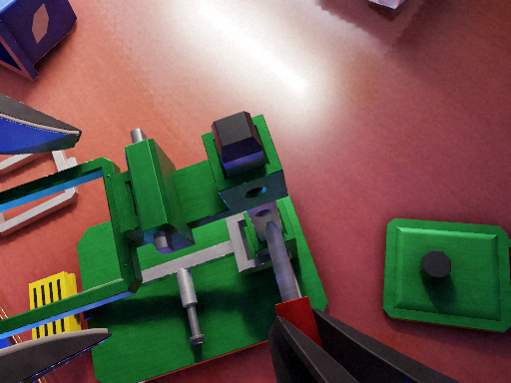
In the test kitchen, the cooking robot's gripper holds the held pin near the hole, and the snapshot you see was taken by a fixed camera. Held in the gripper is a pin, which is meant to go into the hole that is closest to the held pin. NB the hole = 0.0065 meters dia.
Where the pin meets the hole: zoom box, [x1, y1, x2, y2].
[180, 170, 340, 330]
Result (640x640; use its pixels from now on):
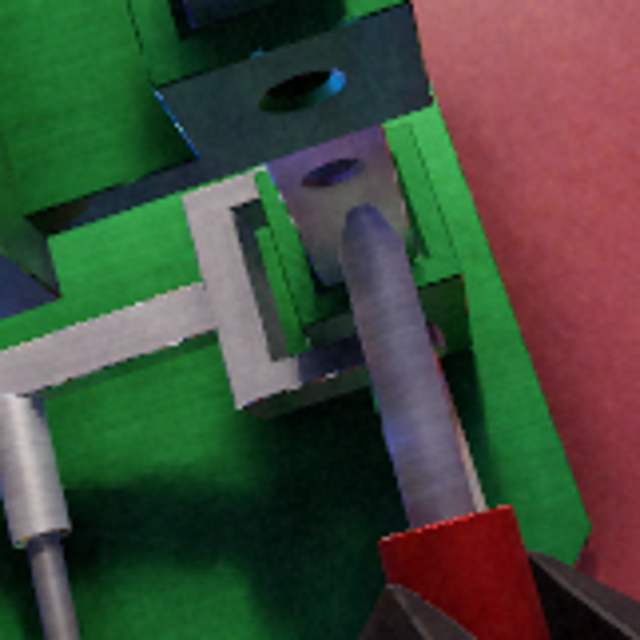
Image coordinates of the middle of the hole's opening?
(300, 90)
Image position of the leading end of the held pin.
(359, 207)
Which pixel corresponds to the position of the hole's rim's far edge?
(305, 102)
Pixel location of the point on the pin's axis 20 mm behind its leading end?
(417, 421)
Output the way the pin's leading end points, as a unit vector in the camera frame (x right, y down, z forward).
[-0.24, -0.92, 0.30]
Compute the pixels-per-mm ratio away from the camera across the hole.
3.8
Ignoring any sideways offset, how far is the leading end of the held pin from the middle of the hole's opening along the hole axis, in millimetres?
12 mm
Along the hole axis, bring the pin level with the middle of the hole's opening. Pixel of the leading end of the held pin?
(319, 89)
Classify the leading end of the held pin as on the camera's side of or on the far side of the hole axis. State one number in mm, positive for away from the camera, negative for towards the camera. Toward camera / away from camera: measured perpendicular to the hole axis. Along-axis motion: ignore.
1
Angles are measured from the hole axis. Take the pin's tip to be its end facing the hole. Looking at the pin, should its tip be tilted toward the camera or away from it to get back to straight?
away
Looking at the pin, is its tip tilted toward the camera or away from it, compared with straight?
toward
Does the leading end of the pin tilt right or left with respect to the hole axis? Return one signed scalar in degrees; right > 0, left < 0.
3
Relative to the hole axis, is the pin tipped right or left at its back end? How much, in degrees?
3 degrees left
